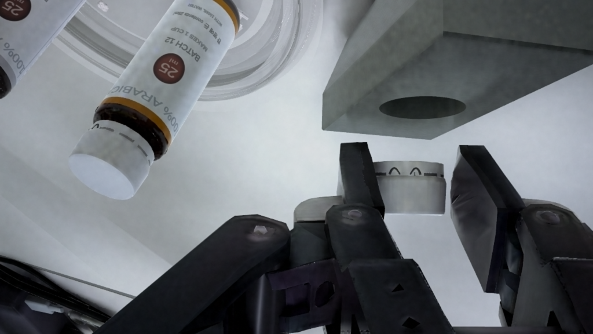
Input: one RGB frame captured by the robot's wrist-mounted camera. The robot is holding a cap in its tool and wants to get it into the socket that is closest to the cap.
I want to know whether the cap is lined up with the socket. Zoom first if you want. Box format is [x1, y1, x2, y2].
[320, 0, 540, 220]
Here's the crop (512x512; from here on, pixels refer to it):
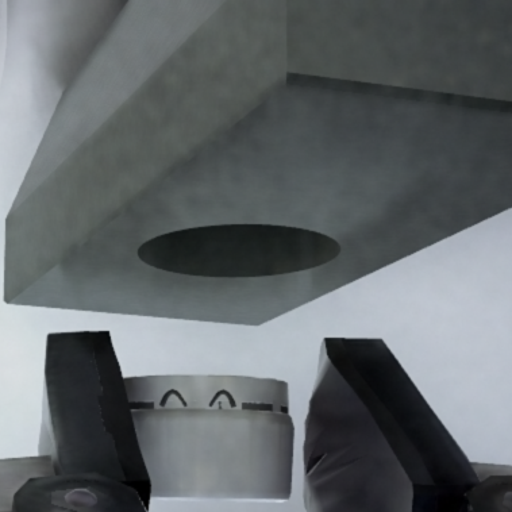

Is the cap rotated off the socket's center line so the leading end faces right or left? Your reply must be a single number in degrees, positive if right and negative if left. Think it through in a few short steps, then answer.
Leading end at (195, 381)
10 mm back along its center line: (195, 469)
If it were straight, that would be at (195, 468)
The difference has a component of 0.4 px left
At about 8.88 px/mm, that's 0.4 / 8.88 = 0.0 mm
Its rear end leans asin(0.0 / 10) = 0° that way
Answer: 0

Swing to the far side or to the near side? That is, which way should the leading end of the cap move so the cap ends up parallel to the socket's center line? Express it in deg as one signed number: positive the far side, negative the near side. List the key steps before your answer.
Leading end at (195, 381)
10 mm back along its center line: (195, 469)
If it were straight, that would be at (195, 468)
The difference has a component of 1.2 px to the far side
At about 1.11 px/mm, that's 1.2 / 1.11 = 1.1 mm
Its rear end leans asin(1.1 / 10) = 6° that way, so its leading end points to the near side
Answer: 6

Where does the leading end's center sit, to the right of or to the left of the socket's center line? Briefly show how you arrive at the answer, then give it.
Leading end at (195, 381), socket at (237, 252)
Gap along the axis ≈ 15.5 mm
Pushed straight in, it lands at (196, 251)
Its miss has a component of 41.5 px left
Scale that way ≈ 8.71 px/mm
Offset = 41.5 / 8.71 = 4.8 mm
Answer: left

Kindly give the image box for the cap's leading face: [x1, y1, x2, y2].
[105, 374, 287, 388]

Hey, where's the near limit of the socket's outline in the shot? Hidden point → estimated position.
(239, 224)

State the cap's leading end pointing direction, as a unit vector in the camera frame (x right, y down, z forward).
[0.02, -1.00, 0.07]

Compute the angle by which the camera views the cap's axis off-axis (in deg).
85

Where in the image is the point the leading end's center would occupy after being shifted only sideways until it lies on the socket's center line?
(238, 382)

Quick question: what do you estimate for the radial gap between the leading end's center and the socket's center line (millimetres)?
4.8
